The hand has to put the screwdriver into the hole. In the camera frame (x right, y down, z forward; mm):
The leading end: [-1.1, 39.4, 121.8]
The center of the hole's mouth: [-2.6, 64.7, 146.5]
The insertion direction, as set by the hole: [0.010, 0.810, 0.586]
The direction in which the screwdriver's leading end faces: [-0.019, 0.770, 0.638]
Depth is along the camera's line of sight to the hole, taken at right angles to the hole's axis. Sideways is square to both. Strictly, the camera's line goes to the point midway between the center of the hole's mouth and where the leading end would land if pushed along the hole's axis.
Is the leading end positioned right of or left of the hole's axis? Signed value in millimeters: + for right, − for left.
+1.7
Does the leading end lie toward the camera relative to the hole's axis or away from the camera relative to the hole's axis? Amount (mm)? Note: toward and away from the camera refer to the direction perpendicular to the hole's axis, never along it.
Toward, 5.3 mm
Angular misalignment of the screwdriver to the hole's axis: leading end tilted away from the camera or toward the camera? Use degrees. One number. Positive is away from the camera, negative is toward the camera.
+4
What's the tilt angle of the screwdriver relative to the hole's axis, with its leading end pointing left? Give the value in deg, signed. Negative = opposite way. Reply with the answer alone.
+1
